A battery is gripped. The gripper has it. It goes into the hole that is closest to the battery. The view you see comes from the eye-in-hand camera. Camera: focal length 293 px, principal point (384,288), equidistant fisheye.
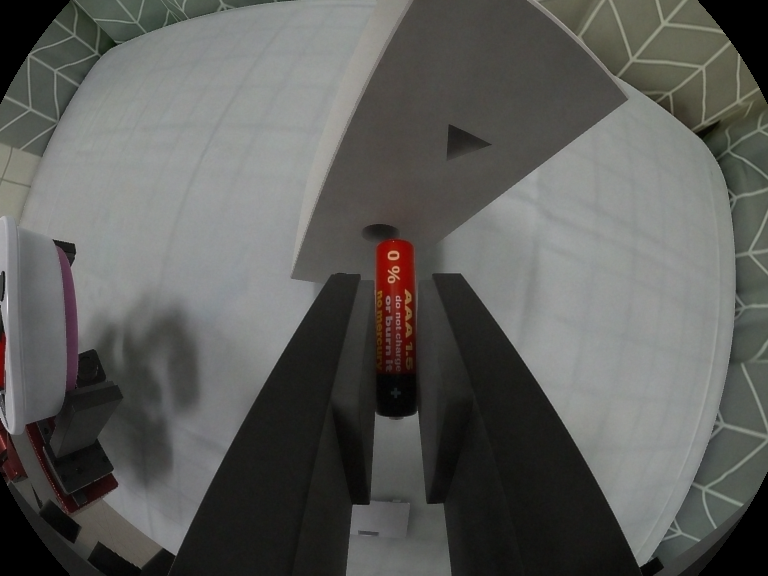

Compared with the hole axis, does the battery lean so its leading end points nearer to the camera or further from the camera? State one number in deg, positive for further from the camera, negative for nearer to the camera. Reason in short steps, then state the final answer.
If it were straight, the battery would be seen about 63° from end-on
It's seen about 65° from end-on
Its tail end leans 65 - 63 = 2° further from the camera, so its leading end points nearer to the camera
Answer: -2
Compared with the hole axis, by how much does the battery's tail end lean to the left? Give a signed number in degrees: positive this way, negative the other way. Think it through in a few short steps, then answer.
Leading end at (395,245)
30 mm back along its center line: (396,359)
If it were straight, that would be at (393,359)
The difference has a component of 3.2 px to the right
At about 4.17 px/mm, that's 3.2 / 4.17 = 0.8 mm
Its tail end leans asin(0.8 / 30) = 2° that way, so its leading end points to the left
Answer: -2
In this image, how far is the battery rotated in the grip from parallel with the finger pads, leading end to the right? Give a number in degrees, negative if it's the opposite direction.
0
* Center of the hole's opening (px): (380,234)
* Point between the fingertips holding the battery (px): (396,331)
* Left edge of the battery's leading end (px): (375,245)
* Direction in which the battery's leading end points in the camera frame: [0.00, -0.96, 0.28]
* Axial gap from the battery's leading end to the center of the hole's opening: 3.3 mm
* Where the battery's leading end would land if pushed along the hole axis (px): (395,234)
